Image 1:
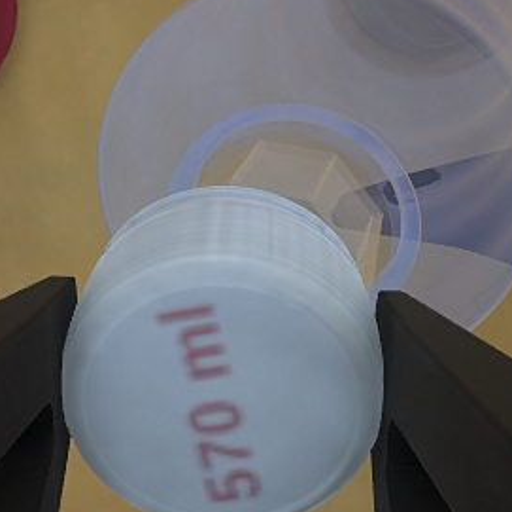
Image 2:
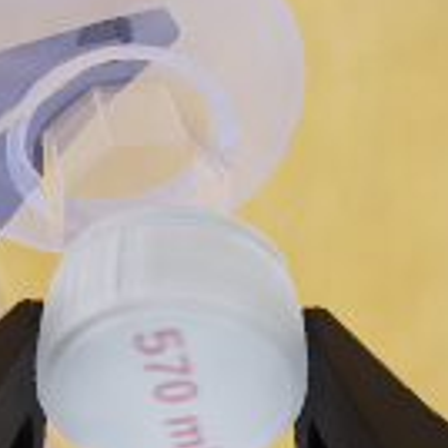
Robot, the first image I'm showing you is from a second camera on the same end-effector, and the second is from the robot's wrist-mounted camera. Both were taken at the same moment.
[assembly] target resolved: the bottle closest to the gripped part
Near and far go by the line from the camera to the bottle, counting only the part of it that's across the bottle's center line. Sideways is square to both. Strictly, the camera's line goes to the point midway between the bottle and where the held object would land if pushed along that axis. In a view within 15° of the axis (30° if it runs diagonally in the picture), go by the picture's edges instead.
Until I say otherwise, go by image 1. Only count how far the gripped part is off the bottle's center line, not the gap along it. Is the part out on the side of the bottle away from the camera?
No
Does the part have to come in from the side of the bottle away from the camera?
No
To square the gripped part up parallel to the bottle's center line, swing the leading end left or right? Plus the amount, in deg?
13° right
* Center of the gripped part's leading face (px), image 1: [227, 310]
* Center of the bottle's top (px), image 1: [263, 275]
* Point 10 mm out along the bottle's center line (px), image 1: [244, 312]
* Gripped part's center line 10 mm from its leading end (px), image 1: [223, 359]
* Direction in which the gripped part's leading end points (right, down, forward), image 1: [0.06, -0.35, 0.94]
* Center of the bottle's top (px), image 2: [144, 211]
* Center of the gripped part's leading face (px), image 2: [172, 297]
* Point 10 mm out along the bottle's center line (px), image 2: [158, 255]
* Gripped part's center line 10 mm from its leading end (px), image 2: [171, 349]
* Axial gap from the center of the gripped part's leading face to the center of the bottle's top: 0.016 m
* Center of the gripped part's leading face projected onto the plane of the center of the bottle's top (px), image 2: [148, 227]
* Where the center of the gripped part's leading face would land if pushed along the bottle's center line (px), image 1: [258, 253]
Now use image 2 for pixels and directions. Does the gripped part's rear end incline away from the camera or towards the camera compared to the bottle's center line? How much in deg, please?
5° towards
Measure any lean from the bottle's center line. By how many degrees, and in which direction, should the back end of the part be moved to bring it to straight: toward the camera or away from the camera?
5°, away from the camera
